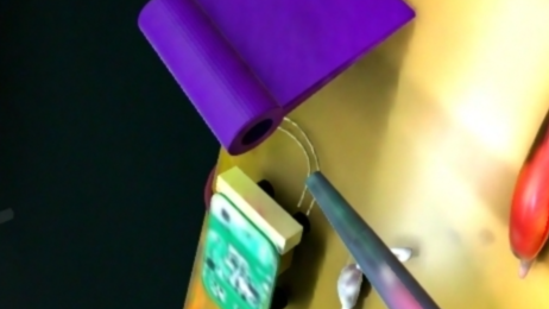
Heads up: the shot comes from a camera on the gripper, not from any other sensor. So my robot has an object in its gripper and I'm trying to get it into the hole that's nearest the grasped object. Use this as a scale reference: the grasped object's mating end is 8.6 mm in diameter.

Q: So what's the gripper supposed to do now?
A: Swing the object's back end 6° away from the camera, pivoting on its leading end. Shift the object 4.4 mm left and 1.3 mm away from the camera. Then guide it straight in.
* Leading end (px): (312, 177)
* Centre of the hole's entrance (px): (257, 132)
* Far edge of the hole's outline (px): (261, 137)
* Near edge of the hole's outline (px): (252, 126)
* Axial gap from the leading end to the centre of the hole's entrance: 20.6 mm
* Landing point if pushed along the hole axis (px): (268, 120)
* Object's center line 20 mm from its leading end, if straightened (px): (360, 239)
